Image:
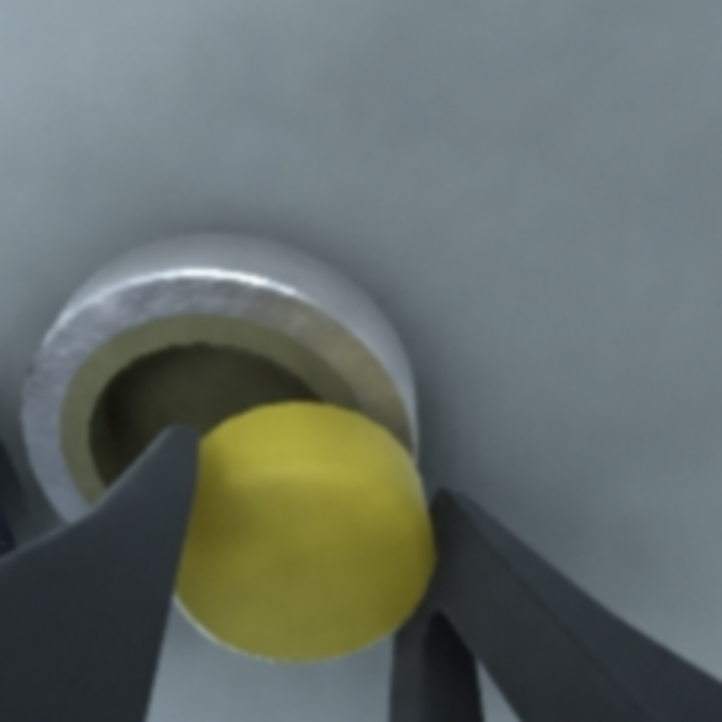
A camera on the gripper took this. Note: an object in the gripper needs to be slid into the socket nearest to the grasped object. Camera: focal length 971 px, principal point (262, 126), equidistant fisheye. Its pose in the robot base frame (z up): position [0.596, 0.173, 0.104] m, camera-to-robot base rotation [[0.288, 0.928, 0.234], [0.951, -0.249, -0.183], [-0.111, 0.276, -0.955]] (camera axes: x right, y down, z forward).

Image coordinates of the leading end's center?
(298, 509)
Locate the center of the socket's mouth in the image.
(213, 454)
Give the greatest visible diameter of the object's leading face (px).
250 px
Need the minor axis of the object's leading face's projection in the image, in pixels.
199 px
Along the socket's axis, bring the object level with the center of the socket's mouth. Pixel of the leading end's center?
(300, 493)
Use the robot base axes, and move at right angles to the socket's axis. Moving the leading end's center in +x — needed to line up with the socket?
No
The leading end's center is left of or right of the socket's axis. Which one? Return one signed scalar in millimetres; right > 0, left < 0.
11.0
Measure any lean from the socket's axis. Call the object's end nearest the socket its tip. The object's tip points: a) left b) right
a
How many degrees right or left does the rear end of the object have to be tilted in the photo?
5° left.
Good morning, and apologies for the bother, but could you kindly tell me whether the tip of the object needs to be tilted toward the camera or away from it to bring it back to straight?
Toward
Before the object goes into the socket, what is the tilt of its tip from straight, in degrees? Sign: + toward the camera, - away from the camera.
-4°
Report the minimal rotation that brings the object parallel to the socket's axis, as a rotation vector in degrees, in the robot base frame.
[6, 2, 0]
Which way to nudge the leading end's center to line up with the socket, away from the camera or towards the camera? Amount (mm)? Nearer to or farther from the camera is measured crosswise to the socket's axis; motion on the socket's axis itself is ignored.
Towards, 3.3 mm
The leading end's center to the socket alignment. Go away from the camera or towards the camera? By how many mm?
Towards, 3.3 mm
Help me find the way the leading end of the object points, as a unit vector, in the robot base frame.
[0.03, -0.11, -0.99]
